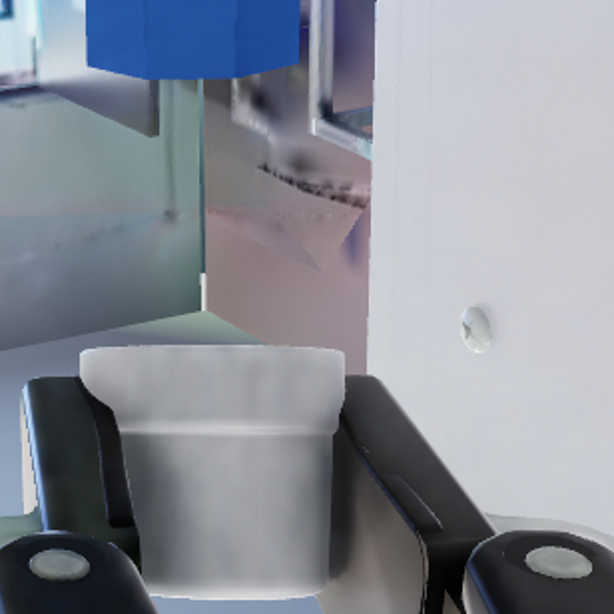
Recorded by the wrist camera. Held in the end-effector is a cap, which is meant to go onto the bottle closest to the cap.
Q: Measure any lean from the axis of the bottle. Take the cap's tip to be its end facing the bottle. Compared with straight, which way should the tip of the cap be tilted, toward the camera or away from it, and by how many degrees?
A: Toward the camera, 25°
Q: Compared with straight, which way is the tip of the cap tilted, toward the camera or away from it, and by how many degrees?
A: Away from the camera, 25°
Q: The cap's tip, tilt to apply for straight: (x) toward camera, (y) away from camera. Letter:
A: x
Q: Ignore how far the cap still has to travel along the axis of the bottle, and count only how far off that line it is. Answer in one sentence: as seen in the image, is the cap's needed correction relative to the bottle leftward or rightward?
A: Its needed correction is leftward.
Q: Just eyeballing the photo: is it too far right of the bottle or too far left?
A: It's too far right.
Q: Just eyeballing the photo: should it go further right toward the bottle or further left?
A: It should go further left.
